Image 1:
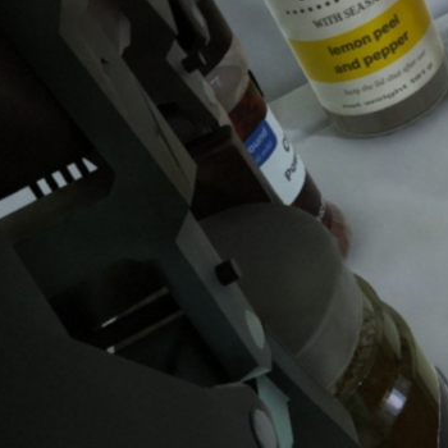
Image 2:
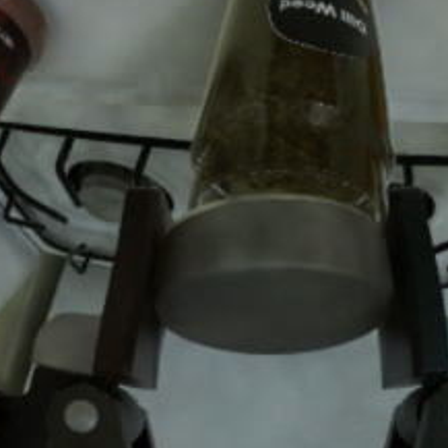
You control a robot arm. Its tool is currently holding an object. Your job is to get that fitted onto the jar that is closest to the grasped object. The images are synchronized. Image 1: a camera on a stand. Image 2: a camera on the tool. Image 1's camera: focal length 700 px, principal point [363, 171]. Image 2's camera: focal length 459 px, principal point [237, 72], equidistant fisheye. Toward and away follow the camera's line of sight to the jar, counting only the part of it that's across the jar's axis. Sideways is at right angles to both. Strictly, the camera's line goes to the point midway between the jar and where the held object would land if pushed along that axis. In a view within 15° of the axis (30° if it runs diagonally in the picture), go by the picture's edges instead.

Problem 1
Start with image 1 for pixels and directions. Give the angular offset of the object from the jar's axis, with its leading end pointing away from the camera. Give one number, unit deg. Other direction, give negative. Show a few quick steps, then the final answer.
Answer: If it were straight, the object would be seen about 48° from end-on
It's seen about 41° from end-on
Its rear end leans 48 - 41 = 7° toward the camera, so its leading end points away from the camera
So: 7
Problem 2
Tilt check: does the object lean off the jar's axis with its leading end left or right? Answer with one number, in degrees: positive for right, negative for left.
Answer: -3
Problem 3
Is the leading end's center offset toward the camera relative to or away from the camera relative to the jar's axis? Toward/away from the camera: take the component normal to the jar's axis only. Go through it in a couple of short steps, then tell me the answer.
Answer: Image 1: leading end at [252, 331], jar at [290, 343]
Image 2: leading end at [273, 259], jar at [287, 223]
Let g be the gap along the axis, d the offset away from image 1's camera, and s the offset to the right in image 1
s ≈ -4.2 mm
In image 1 it looks 6.7 mm out along the axis: 0.71 g + 0.7 d + 0.01 s = 6.7
In image 2 it looks -2.1 mm across the axis (right is positive): -0.93 d - 0.37 s = -2.1
Solving: g = 5.6 mm, d = 3.9 mm
So: Away
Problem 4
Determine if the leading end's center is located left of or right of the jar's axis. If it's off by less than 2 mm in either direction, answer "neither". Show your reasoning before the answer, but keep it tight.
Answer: Leading end at [252, 331], jar at [290, 343]
Gap along the axis ≈ 5.6 mm
Pushed straight on, it lands at [265, 347]
Its miss has a component of 22.0 px left
Scale that way ≈ 5.18 px/mm
Offset = 22.0 / 5.18 = 4.2 mm
So: Left
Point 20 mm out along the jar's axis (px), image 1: [242, 281]
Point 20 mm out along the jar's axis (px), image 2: [277, 321]
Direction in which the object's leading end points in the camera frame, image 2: [0.04, -0.62, 0.79]
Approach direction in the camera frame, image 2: [0.14, -0.68, 0.72]
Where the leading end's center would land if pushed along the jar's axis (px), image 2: [275, 234]
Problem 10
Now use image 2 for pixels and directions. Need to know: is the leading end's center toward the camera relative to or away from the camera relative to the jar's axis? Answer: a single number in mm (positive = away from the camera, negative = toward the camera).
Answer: 5.4
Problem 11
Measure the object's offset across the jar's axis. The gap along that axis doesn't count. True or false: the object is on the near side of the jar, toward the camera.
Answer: False
